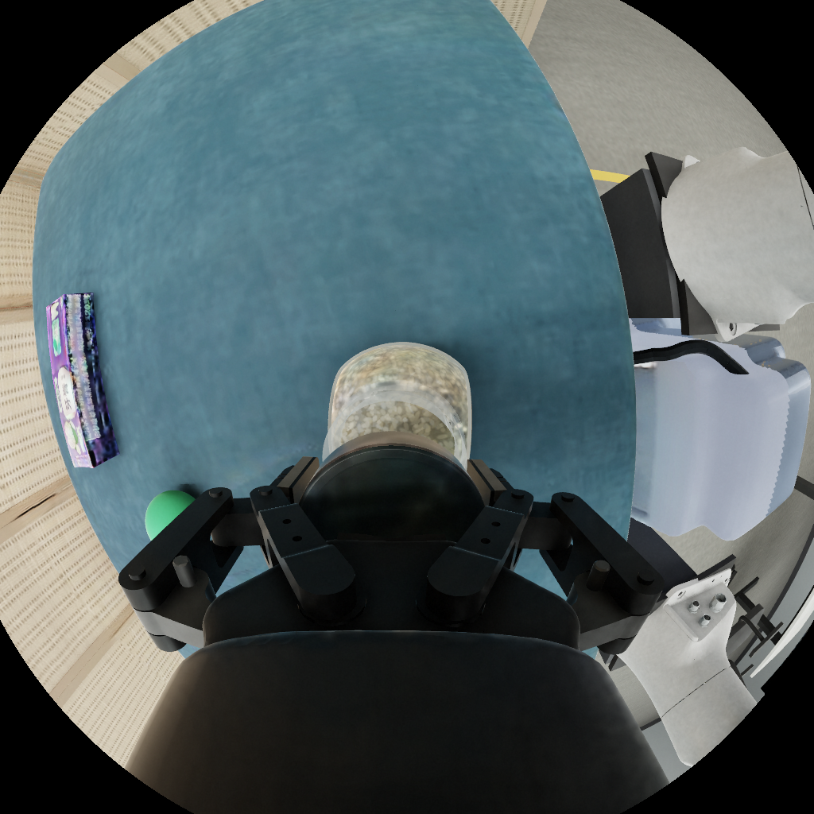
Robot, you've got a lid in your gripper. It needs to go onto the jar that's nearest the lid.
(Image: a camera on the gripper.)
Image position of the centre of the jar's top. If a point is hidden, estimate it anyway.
[393, 465]
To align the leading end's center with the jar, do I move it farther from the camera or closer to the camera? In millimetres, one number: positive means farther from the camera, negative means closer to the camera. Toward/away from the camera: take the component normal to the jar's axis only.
-14
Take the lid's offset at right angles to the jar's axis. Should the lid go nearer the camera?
Yes
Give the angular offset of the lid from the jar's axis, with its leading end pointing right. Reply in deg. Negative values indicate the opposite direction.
-4
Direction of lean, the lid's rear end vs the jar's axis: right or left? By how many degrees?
4° right
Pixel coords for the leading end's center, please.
[391, 513]
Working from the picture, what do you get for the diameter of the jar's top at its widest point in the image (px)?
146
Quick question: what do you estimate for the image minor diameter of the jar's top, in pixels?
132
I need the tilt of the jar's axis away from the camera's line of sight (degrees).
24
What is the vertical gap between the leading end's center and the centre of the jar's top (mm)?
15
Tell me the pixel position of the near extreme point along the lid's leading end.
[405, 431]
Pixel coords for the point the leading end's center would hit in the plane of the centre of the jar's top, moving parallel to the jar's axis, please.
[394, 495]
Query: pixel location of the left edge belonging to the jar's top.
[321, 451]
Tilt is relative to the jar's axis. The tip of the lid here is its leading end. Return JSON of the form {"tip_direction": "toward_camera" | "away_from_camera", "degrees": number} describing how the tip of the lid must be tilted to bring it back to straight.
{"tip_direction": "toward_camera", "degrees": 7}
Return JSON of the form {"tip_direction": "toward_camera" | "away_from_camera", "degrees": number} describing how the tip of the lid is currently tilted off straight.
{"tip_direction": "away_from_camera", "degrees": 7}
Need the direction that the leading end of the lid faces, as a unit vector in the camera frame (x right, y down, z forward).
[-0.05, -0.12, 0.99]
